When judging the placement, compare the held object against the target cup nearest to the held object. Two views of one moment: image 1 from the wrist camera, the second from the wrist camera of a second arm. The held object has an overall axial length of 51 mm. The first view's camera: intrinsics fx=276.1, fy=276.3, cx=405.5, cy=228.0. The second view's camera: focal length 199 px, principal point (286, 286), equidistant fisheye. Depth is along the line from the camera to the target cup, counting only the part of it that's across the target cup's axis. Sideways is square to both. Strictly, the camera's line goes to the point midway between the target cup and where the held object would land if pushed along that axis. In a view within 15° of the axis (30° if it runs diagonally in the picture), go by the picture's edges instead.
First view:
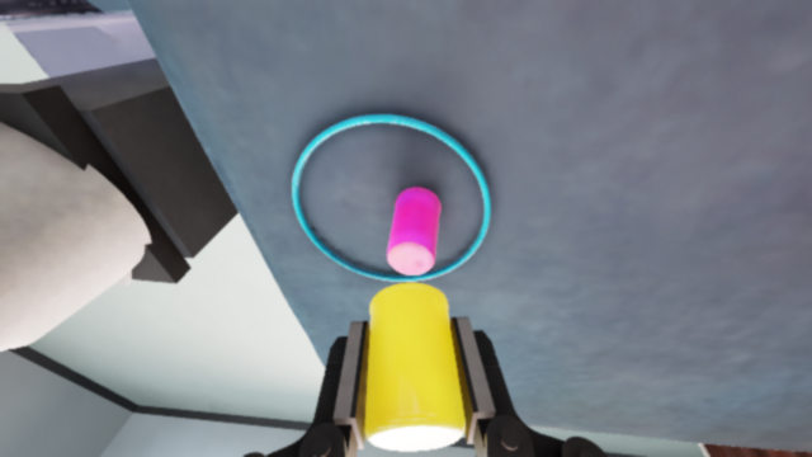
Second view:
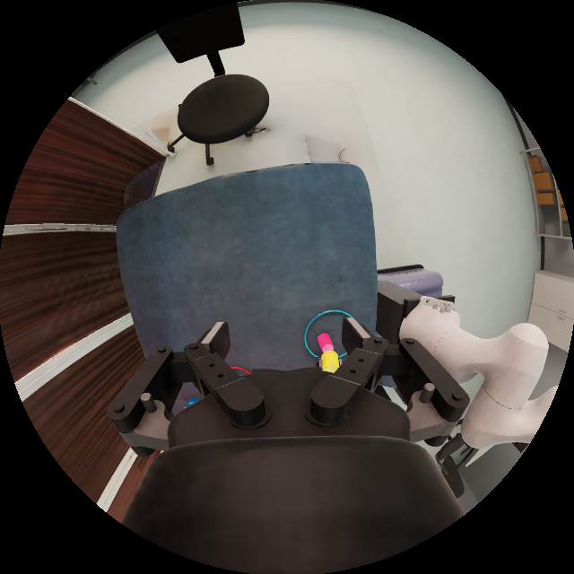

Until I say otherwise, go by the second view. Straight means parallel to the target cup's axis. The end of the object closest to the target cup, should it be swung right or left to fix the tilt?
It should be swung left.
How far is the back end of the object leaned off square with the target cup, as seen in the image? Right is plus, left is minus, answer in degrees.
-8°
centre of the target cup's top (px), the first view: (410, 260)
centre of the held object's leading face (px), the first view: (409, 307)
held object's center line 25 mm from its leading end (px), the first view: (411, 360)
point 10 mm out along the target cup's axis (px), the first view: (408, 273)
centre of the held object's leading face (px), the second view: (329, 357)
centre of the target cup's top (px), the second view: (327, 349)
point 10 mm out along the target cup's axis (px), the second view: (328, 351)
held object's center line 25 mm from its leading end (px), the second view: (330, 363)
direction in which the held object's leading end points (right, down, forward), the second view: [0.13, -0.22, 0.97]
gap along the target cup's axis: 33.1 mm
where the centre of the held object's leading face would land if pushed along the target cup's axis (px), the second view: (326, 350)
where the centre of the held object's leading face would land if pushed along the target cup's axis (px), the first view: (415, 258)
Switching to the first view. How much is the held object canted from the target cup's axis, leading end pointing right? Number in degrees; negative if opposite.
-9
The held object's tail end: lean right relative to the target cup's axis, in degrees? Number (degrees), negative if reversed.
9
